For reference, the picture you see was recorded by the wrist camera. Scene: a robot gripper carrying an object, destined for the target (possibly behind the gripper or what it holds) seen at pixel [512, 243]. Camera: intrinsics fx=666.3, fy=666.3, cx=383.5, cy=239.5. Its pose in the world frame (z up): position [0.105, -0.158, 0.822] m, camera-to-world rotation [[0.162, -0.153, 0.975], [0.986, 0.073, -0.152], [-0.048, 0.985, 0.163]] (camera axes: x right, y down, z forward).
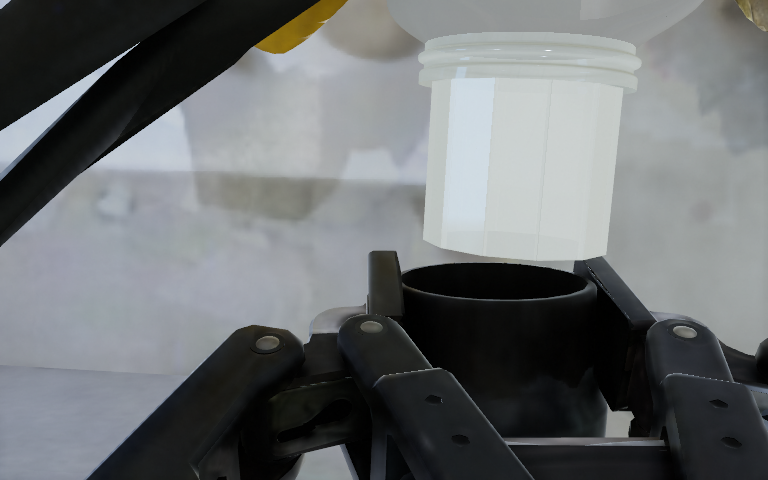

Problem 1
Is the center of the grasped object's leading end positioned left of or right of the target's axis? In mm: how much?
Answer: Left, 4.2 mm
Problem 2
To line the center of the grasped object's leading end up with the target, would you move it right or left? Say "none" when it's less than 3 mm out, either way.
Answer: Right
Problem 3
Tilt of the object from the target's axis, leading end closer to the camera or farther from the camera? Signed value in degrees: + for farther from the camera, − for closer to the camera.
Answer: 0
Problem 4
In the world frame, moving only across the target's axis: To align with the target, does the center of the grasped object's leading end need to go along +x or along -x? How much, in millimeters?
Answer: +x, 0.4 mm
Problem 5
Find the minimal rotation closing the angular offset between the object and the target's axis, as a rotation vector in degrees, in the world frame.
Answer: [3, 1, 0]
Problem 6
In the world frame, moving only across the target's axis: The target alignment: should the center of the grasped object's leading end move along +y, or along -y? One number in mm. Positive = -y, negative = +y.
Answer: -4.2
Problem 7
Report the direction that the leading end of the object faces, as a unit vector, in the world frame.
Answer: [0.01, -0.06, -1.00]
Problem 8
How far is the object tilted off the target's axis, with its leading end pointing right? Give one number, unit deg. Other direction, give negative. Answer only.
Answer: -3
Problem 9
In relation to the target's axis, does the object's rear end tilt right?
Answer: Yes
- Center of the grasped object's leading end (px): x=491, y=278
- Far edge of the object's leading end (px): x=494, y=260
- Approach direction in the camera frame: [0.05, -0.99, -0.16]
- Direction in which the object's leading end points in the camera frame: [-0.01, -0.99, -0.14]
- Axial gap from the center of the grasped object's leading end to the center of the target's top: 8.5 mm
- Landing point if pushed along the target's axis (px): x=494, y=242
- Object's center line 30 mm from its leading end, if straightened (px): x=482, y=400
